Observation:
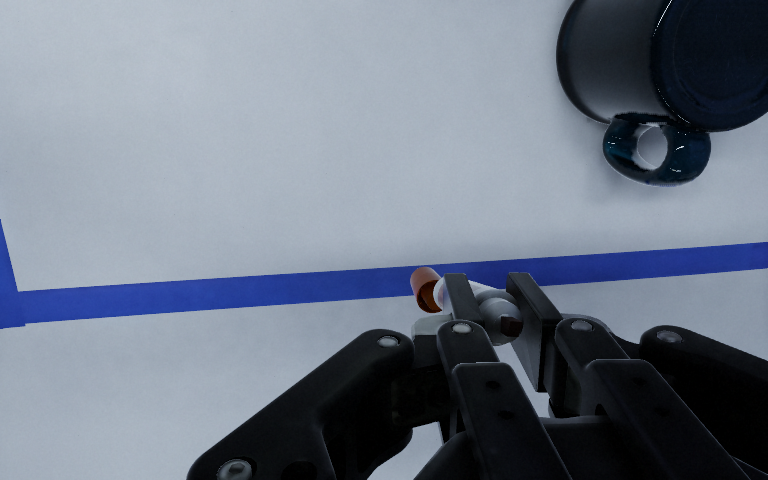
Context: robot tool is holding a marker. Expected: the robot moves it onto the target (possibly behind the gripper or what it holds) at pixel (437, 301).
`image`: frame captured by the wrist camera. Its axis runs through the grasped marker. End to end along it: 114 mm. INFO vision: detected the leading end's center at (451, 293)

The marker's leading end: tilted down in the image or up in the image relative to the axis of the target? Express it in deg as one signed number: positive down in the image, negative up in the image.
20
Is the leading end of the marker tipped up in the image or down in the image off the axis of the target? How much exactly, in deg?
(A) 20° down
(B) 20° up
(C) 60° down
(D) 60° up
A
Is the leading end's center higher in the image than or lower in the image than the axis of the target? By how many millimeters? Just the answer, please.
6 mm higher
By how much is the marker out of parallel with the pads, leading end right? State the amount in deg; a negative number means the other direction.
-1
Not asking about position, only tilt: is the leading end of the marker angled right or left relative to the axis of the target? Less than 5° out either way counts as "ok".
Right
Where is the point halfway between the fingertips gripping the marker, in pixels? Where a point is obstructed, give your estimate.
(484, 301)
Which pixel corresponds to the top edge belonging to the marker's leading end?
(451, 275)
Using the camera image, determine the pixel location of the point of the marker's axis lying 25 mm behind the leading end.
(459, 298)
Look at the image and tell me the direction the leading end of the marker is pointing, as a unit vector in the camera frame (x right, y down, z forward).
[-0.01, 0.02, 1.00]
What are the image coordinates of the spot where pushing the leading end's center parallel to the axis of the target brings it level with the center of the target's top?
(448, 289)
